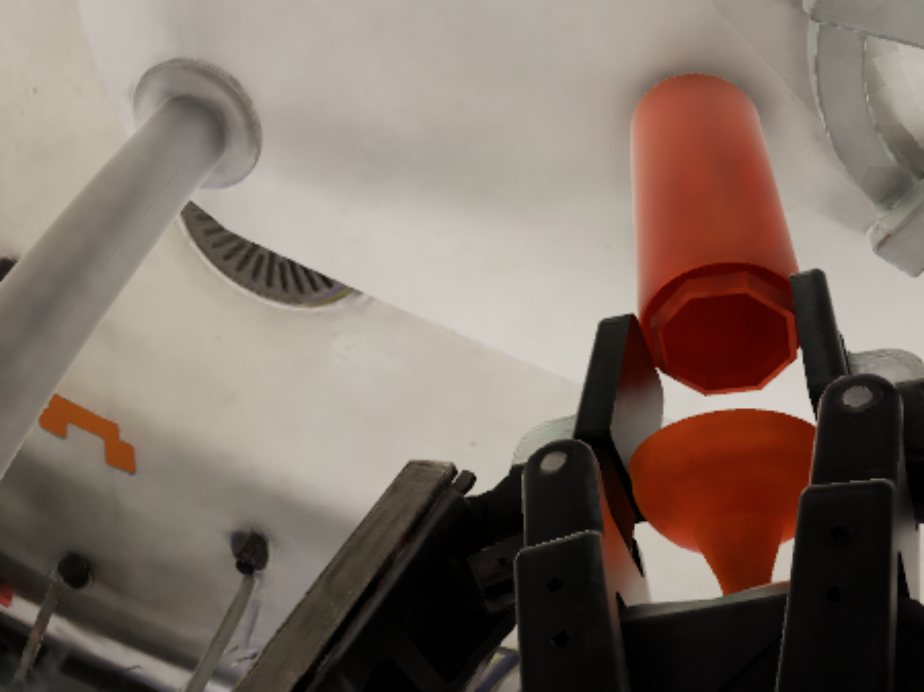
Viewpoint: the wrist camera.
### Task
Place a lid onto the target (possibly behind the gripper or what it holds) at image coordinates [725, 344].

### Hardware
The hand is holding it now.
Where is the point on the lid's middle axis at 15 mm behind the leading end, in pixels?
(737, 544)
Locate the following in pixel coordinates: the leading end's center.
(731, 468)
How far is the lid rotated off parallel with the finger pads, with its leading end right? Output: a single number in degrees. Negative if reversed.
0.8
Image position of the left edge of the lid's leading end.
(627, 473)
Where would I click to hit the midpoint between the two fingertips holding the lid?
(721, 332)
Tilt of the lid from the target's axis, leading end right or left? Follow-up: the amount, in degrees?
1.5° left
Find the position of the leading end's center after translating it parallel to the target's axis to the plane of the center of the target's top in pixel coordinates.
(726, 347)
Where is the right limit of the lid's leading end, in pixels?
(834, 460)
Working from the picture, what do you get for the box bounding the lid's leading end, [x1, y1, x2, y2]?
[627, 406, 834, 520]
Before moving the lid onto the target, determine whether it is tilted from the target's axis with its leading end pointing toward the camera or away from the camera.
Toward
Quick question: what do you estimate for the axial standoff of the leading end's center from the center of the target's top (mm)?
30.6
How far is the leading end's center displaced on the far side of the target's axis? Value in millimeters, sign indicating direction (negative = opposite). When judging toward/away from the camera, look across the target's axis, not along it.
0.8
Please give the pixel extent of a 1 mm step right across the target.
5.2
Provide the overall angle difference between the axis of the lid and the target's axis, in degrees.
6.1
